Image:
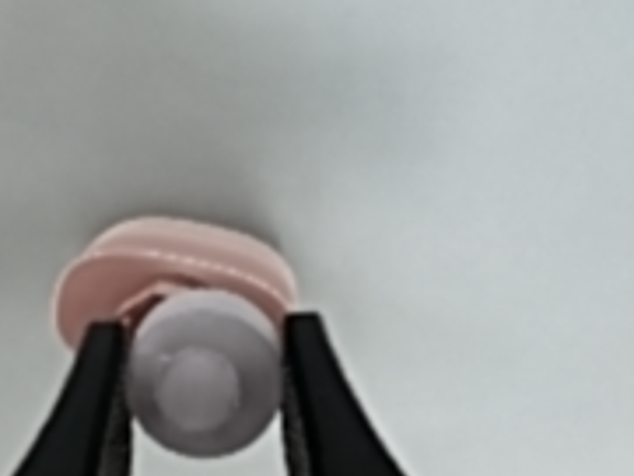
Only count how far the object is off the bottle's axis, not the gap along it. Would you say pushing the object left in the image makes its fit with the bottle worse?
No
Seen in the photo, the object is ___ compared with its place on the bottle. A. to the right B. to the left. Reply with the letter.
A
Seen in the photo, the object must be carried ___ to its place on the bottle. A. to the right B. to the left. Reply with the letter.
B
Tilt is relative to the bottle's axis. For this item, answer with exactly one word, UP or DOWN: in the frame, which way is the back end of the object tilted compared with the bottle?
DOWN
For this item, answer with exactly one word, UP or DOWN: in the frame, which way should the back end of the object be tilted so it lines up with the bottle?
UP
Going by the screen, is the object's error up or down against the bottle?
The error is down on the screen.
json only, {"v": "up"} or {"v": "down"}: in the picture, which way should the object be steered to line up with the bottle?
{"v": "up"}
